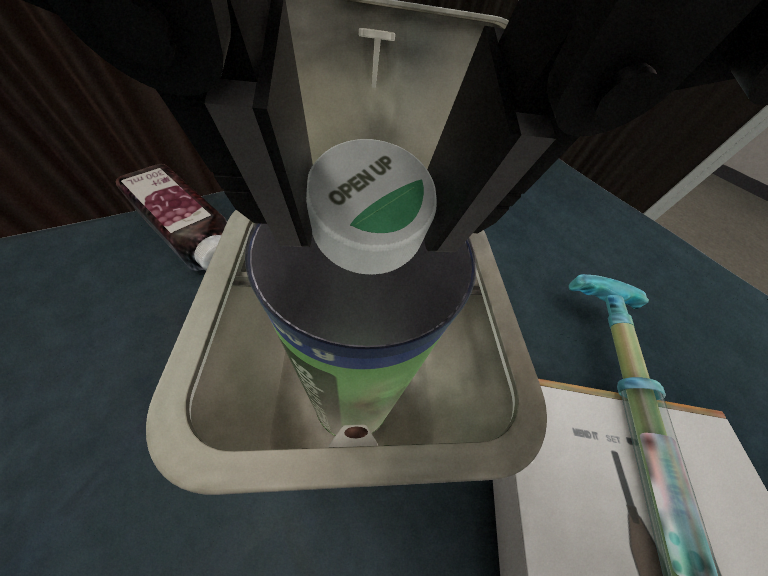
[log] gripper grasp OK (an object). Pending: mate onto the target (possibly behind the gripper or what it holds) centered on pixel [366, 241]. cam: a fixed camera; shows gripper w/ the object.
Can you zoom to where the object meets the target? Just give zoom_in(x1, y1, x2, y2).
zoom_in(90, 100, 560, 570)
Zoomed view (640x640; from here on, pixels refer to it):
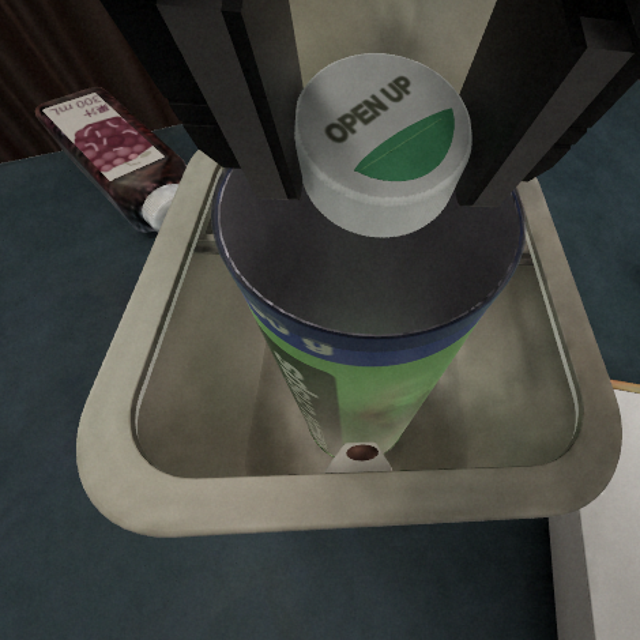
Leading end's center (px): [379, 166]
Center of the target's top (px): [376, 192]
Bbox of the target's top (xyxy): [210, 102, 527, 338]
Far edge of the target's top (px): [384, 103]
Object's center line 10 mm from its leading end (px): [384, 135]
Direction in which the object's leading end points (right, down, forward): [-0.13, 0.32, 0.94]
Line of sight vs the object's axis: 33°
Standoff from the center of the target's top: 7.4 mm
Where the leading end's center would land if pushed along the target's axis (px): [377, 192]
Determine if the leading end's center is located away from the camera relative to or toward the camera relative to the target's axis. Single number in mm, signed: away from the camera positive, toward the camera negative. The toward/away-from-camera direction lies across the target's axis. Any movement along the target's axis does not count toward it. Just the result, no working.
-0.1
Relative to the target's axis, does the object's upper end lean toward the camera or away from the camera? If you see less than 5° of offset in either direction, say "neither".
Toward
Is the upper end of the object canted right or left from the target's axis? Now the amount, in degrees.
2° right
